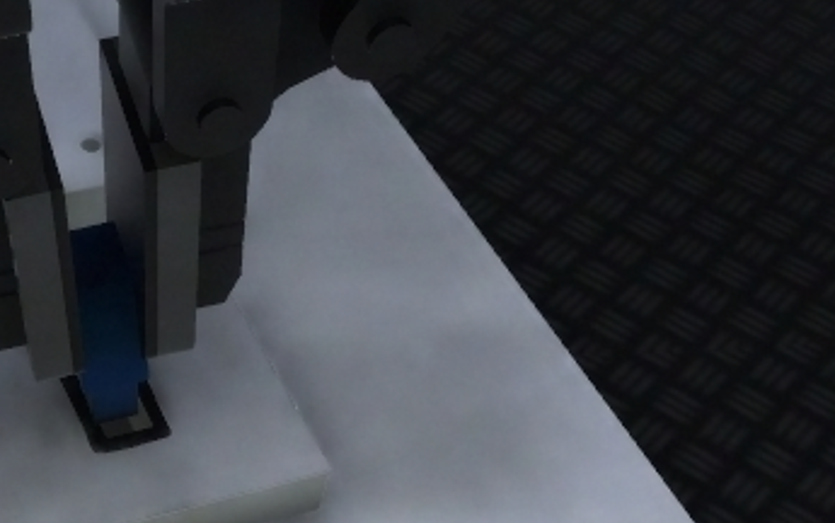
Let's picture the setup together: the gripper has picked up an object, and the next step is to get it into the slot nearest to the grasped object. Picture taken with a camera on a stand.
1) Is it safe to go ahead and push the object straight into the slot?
No. Swing the object's top 5 degrees right and 9 degrees away from the camera, pivoting on its bottom. Twist it 6 degrees counterclockwise, as seen from its top. Shift the object 1.1 mm right and 1.0 mm toward the camera. Then guide it straight in.
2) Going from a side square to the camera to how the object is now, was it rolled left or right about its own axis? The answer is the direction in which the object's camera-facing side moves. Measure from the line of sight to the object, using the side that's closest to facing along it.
Right
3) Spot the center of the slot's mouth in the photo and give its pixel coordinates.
(107, 383)
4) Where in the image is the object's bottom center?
(100, 368)
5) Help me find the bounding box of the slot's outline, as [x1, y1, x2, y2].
[61, 331, 156, 438]
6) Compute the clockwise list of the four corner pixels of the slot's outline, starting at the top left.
(61, 342), (109, 331), (156, 426), (105, 438)
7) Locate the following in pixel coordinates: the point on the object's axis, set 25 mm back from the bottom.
(92, 259)
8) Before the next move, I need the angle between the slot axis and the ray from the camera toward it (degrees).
42 degrees
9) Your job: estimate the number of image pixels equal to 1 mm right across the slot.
6.9
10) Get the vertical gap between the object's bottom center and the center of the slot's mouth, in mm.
2.0 mm
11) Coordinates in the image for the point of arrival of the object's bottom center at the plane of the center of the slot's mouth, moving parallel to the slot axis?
(100, 377)
